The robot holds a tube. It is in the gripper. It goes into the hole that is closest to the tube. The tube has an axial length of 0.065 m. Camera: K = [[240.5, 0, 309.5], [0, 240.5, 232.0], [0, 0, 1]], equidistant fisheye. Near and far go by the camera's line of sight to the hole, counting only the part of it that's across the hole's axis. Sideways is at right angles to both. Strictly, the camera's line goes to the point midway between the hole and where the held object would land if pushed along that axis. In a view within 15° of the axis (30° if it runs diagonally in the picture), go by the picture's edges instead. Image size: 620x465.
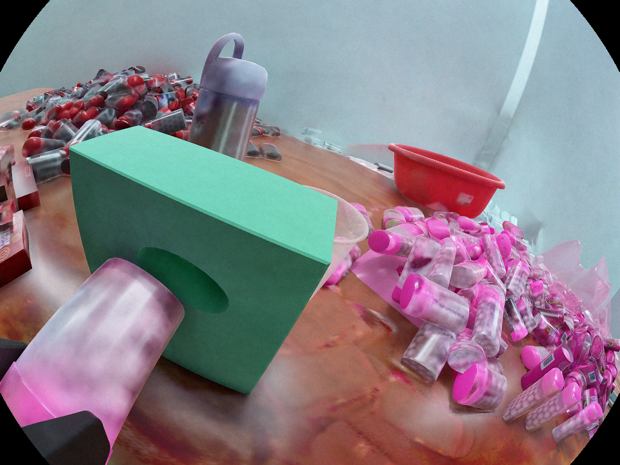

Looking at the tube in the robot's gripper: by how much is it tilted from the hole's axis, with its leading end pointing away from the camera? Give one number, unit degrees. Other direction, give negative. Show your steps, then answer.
If it were straight, the tube would be seen about 63° from end-on
It's seen about 65° from end-on
Its rear end leans 65 - 63 = 2° further from the camera, so its leading end points nearer to the camera
Final answer: -2
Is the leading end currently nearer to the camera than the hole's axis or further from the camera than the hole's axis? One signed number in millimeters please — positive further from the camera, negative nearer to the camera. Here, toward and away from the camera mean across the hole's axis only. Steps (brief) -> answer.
Leading end at (142, 285), hole at (178, 279)
Gap along the axis ≈ 5.0 mm
Pushed straight in, it lands at (151, 276)
Its miss has a component of 16.7 px further from the camera
Scale that way ≈ 1.51 px/mm
Offset = 16.7 / 1.51 = 11.1 mm
Final answer: 11.1
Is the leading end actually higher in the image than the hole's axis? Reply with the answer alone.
yes
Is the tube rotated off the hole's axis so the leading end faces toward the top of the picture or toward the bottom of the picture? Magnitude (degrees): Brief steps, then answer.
Leading end at (142, 285)
30 mm back along its center line: (89, 353)
If it were straight, that would be at (88, 352)
The difference has a component of 1.4 px toward the bottom of the picture
At about 3.6 px/mm, that's 1.4 / 3.6 = 0.4 mm
Its rear end leans asin(0.4 / 30) = 1° that way, so its leading end points toward the top of the picture
Final answer: 1° up
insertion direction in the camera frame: [0.14, -0.49, 0.86]
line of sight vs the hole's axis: 56°
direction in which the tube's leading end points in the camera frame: [0.16, -0.52, 0.84]
